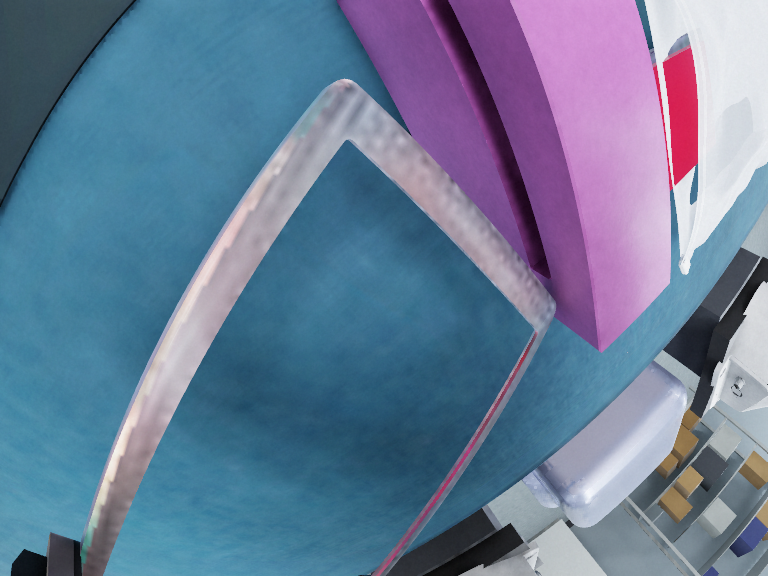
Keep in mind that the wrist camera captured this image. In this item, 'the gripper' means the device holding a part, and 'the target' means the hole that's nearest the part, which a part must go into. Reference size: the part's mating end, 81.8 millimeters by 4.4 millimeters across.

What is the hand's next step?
Swing the part's back end 24 deg up in the image and 6 deg away from the camera, pivoting on its leading end. Shift the part 14.7 mm up in the image. Then push it straight in.
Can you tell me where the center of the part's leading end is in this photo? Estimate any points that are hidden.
(482, 218)
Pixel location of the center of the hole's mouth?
(492, 128)
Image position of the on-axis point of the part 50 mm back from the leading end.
(358, 431)
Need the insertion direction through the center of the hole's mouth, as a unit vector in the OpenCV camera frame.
[0.82, -0.57, 0.05]
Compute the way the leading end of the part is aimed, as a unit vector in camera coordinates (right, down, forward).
[0.51, -0.86, 0.10]
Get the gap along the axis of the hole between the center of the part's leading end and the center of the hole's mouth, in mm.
13.2 mm
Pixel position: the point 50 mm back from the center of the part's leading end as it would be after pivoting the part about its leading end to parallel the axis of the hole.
(282, 358)
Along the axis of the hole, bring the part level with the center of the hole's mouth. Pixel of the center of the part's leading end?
(527, 186)
